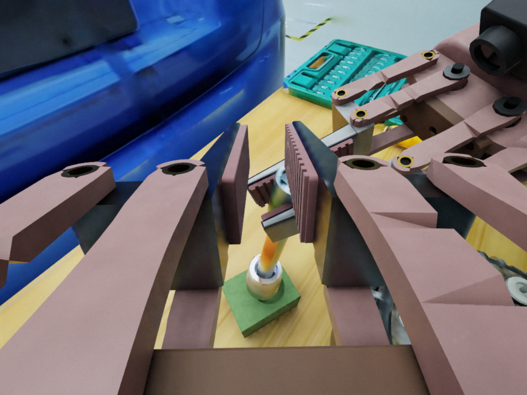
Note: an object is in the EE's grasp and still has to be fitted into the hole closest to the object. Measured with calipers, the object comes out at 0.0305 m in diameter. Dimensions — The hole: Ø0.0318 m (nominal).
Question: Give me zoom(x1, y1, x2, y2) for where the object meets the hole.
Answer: zoom(220, 230, 340, 350)
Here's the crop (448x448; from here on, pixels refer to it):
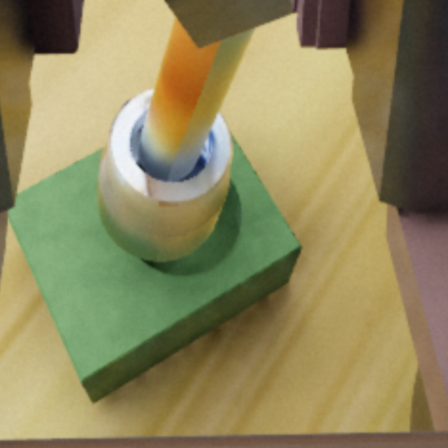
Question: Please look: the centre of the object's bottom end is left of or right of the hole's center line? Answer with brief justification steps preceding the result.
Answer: Bottom at (158, 199), hole at (181, 211)
Gap along the axis ≈ 16.2 mm
Pushed straight in, it lands at (159, 218)
Its miss has a component of 22.0 px left
Scale that way ≈ 3.79 px/mm
Offset = 22.0 / 3.79 = 5.8 mm
Answer: left
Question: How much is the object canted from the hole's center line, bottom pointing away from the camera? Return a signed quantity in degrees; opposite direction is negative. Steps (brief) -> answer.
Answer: If it were straight, the object would be seen about 17° from end-on
It's seen about 20° from end-on
Its tail end leans 20 - 17 = 3° away from the camera, so its bottom points towards the camera
Answer: -3
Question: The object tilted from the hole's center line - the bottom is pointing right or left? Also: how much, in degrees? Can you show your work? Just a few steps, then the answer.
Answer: Bottom at (158, 199)
50 mm back along its center line: (177, 115)
If it were straight, that would be at (153, 122)
The difference has a component of 23.5 px right
At about 4.85 px/mm, that's 23.5 / 4.85 = 4.8 mm
Its tail end leans asin(4.8 / 50) = 6° that way, so its bottom points left
Answer: left, 6 degrees
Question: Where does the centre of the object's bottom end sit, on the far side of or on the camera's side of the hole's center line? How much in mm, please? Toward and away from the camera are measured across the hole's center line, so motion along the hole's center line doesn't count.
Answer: camera's side, 1.5 mm
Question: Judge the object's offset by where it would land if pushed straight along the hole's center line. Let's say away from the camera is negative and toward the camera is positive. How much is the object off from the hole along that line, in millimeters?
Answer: +1.5 mm
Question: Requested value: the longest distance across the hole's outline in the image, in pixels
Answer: 123 px
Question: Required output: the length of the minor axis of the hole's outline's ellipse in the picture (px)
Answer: 120 px
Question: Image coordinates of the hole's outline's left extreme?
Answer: (121, 213)
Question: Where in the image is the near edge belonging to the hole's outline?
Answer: (183, 275)
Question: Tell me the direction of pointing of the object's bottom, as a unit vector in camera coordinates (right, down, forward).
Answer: [-0.08, 0.62, 0.78]
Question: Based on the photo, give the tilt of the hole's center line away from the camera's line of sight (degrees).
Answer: 17 degrees
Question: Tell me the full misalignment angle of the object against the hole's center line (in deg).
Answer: 6 degrees
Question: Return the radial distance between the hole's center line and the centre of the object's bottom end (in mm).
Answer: 6.0 mm
